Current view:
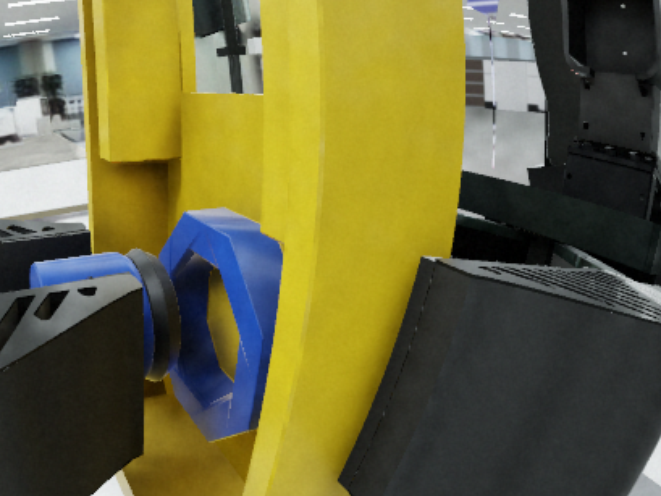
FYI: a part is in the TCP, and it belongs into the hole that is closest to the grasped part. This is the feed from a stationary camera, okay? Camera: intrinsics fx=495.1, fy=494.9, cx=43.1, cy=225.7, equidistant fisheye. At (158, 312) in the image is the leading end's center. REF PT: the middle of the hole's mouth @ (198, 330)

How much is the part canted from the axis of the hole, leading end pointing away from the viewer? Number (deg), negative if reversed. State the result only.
-1.1
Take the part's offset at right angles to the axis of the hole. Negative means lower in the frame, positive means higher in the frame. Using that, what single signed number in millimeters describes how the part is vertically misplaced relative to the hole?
+4 mm
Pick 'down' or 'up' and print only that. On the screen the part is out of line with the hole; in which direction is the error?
up
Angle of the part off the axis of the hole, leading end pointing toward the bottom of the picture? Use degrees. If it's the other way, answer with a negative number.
-1.3
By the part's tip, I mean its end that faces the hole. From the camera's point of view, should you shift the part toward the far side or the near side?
The near side
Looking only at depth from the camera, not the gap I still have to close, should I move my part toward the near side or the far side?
Toward the near side.
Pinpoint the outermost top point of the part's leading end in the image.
(146, 251)
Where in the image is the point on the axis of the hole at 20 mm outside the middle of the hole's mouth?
(78, 350)
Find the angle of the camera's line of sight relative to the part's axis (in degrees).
70.6°
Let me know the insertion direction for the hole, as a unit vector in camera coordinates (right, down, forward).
[0.98, -0.10, 0.15]
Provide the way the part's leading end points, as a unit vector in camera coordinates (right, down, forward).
[0.98, -0.12, 0.13]
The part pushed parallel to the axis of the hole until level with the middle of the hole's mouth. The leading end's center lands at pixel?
(188, 307)
